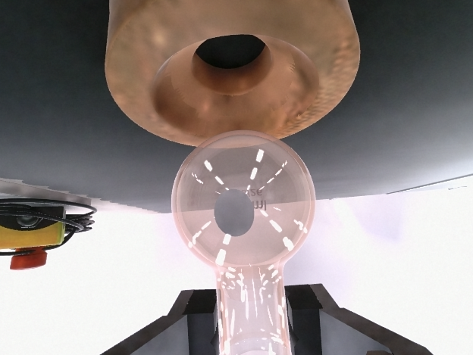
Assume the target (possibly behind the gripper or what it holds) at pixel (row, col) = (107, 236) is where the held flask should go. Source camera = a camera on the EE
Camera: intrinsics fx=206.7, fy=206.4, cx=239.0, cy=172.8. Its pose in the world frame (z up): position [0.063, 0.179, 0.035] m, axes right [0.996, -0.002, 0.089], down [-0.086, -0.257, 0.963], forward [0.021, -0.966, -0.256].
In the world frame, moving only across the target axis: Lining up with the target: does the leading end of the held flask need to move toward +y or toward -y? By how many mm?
+y, 7.7 mm

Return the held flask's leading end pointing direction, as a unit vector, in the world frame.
[0.01, 0.13, -0.99]

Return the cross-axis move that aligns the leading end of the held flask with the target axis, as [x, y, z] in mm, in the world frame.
[0.0, 7.7, 0.0]

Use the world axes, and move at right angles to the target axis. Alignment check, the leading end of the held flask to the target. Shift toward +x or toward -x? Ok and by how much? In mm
0.0 mm

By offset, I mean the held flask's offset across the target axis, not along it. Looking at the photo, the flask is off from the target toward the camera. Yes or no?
No

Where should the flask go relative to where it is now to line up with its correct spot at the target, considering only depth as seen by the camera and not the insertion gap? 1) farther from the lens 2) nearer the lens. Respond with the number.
2

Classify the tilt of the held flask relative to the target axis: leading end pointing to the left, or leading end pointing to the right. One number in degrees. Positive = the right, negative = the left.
1

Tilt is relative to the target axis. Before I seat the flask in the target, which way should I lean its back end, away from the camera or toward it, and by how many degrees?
Toward the camera, by 7 degrees.

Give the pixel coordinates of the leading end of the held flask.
[237, 133]

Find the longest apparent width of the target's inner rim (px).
169 px

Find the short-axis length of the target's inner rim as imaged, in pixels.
103 px

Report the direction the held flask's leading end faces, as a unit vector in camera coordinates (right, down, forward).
[-0.08, -0.99, 0.13]

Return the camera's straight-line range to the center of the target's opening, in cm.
7.8 cm

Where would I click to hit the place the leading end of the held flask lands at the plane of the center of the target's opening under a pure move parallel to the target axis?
[236, 118]
